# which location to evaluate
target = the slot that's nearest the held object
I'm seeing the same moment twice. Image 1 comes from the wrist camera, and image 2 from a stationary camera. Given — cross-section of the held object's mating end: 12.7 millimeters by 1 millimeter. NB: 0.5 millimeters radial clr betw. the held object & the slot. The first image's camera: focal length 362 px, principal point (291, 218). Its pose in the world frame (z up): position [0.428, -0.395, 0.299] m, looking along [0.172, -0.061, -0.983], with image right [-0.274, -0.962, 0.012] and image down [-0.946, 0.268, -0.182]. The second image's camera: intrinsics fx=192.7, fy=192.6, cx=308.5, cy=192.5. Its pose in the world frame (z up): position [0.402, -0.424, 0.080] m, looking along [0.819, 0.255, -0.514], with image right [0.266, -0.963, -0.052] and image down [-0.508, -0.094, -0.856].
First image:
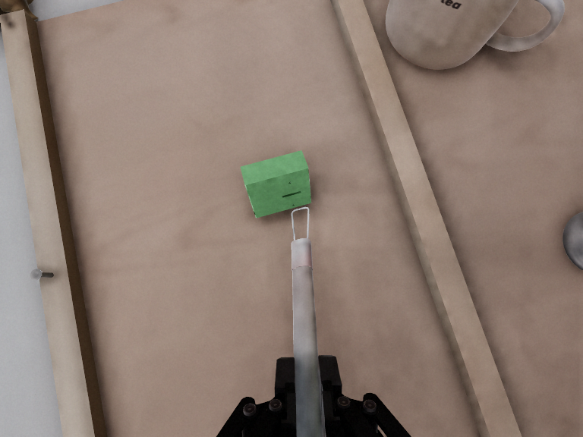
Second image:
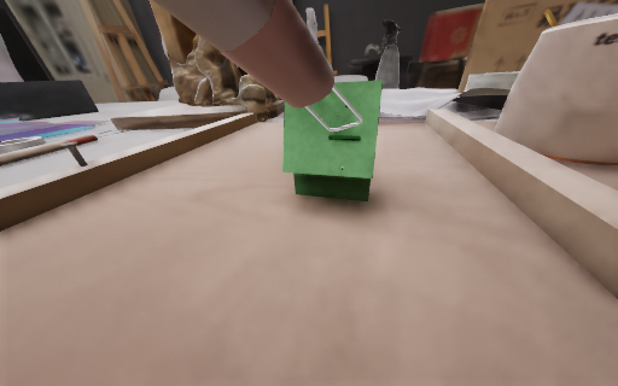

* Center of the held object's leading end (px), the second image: (347, 127)
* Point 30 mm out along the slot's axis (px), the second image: (334, 124)
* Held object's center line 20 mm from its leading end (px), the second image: (324, 103)

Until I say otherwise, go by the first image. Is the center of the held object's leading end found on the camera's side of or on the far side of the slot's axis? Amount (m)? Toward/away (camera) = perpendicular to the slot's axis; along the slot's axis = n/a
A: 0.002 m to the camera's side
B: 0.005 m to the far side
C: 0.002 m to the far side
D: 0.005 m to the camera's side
A

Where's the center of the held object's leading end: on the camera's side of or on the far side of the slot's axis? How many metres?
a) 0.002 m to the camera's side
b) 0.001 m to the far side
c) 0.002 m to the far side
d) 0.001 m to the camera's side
a
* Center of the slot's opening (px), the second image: (344, 138)
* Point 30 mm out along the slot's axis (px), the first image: (303, 229)
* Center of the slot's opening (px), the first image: (291, 194)
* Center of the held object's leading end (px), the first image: (300, 208)

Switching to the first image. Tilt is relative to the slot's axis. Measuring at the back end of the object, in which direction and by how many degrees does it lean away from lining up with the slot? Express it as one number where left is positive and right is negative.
+12°

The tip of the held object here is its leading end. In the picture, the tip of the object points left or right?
right
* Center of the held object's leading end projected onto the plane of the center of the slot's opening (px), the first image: (294, 191)
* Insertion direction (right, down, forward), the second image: [0.27, -0.14, 0.95]

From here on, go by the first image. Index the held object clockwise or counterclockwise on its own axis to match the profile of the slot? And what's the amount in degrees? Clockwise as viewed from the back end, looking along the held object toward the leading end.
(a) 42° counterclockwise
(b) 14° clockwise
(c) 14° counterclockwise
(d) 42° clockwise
b

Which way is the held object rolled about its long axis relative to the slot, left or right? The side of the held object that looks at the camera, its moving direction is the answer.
Left
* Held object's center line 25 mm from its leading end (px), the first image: (301, 238)
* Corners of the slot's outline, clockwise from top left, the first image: (281, 196), (301, 190), (301, 192), (282, 197)

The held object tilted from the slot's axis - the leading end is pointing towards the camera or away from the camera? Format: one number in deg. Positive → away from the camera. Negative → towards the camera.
9
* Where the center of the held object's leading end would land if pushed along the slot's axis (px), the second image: (349, 133)

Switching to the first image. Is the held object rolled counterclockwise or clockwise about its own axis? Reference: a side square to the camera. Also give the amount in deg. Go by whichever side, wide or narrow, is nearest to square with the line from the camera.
Counterclockwise, 18°
